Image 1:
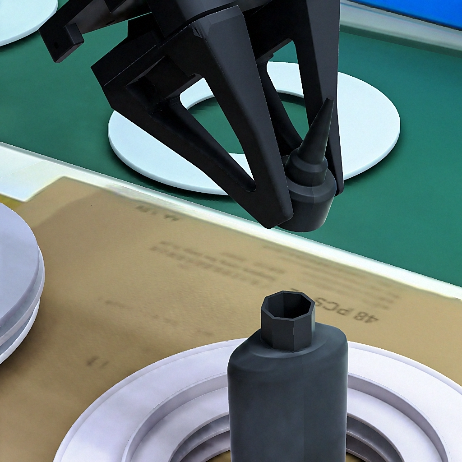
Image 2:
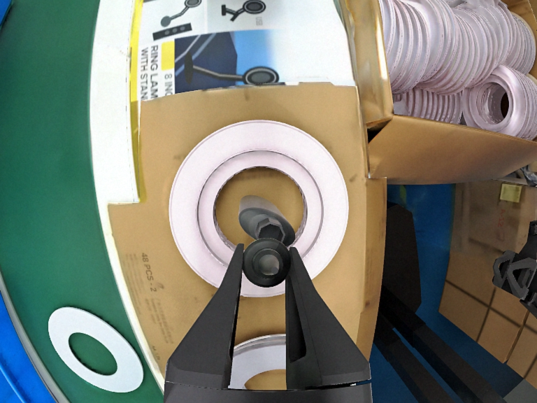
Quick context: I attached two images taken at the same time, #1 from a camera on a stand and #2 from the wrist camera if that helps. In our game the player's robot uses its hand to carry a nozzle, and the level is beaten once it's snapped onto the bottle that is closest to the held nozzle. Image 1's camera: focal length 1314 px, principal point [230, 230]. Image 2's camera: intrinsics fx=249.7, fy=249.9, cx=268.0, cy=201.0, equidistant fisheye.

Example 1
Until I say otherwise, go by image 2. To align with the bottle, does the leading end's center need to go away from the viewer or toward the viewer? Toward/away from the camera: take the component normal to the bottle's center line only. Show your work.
Image 2: leading end at [264, 261], bottle at [270, 236]
Image 1: leading end at [292, 208], bottle at [288, 305]
Let g be the gap along the axis, d the offset away from image 2's camera, and s the offset to the right in image 2
s ≈ -8.2 mm
In image 2 it looks 12.2 mm out along the axis: 0.31 g + 0.95 d + 0.07 s = 12.2
In image 1 it looks 35.7 mm out along the axis: 0.83 g + 0.2 d - 0.52 s = 35.7
Solving: g = 37.6 mm, d = 1.2 mm
Answer: toward
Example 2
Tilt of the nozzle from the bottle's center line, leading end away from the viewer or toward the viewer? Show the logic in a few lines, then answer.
If it were straight, the nozzle would be seen about 23° from end-on
It's seen about 6° from end-on
Its back end leans 23 - 6 = 17° toward the viewer, so its leading end points away from the viewer
Answer: away
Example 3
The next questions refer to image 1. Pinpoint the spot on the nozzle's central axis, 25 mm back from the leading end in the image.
[309, 157]
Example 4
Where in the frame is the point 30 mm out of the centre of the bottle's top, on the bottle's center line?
[287, 237]
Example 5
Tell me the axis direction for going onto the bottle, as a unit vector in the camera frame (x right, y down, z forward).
[0.03, 0.86, 0.51]
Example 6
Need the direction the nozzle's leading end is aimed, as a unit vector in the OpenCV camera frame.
[-0.23, 0.73, 0.65]
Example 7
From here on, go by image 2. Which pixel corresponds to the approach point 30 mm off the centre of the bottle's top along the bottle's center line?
[276, 250]
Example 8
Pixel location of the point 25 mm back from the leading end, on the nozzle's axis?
[268, 264]
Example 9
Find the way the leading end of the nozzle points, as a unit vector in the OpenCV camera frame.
[-0.08, 0.17, 0.98]
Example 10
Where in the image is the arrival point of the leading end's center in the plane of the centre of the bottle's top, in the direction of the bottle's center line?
[260, 241]
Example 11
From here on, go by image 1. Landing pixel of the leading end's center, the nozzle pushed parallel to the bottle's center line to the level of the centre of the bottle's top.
[292, 293]
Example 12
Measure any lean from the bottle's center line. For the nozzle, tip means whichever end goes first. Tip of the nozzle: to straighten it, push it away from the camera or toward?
Toward
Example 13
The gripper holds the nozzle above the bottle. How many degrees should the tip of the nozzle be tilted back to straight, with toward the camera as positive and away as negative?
+11°
